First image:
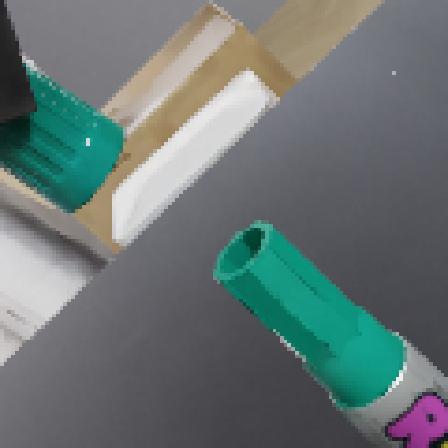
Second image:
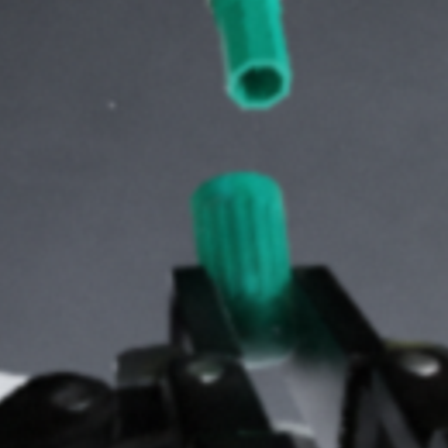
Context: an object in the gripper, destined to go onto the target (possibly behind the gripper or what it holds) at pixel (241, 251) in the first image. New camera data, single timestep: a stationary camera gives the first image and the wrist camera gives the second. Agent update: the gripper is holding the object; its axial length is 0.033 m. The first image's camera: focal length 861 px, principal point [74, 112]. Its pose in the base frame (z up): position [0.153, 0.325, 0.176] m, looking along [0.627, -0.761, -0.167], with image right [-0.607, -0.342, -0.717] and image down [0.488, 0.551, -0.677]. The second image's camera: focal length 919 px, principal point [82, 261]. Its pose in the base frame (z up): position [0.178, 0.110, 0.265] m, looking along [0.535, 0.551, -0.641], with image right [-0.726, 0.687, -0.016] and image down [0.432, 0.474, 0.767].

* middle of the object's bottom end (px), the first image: [94, 169]
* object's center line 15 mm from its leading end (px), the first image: [21, 119]
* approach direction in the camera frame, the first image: [0.72, 0.68, 0.17]
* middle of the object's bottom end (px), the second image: [234, 198]
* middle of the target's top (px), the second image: [259, 85]
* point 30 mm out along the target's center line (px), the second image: [277, 191]
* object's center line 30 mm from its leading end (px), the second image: [253, 339]
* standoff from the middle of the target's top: 26.0 mm
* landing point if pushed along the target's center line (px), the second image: [223, 107]
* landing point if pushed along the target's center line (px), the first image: [203, 271]
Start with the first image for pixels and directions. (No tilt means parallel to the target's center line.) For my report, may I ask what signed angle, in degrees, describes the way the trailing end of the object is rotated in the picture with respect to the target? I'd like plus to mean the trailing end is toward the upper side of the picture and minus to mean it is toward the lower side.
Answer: -8°
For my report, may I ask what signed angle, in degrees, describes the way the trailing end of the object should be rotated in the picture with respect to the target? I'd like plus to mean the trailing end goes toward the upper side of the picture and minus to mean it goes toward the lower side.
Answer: +8°
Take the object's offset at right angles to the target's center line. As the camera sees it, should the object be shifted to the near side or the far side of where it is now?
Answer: the near side
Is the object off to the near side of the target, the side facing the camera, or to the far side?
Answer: far
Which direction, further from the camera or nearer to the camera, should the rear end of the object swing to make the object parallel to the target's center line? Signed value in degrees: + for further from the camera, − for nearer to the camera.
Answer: 3
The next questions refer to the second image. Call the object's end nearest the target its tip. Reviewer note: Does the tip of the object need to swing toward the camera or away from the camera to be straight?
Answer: The tip needs to swing 9° away from the camera.
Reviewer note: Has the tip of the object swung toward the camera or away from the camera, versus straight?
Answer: The tip has swung 9° toward the camera.
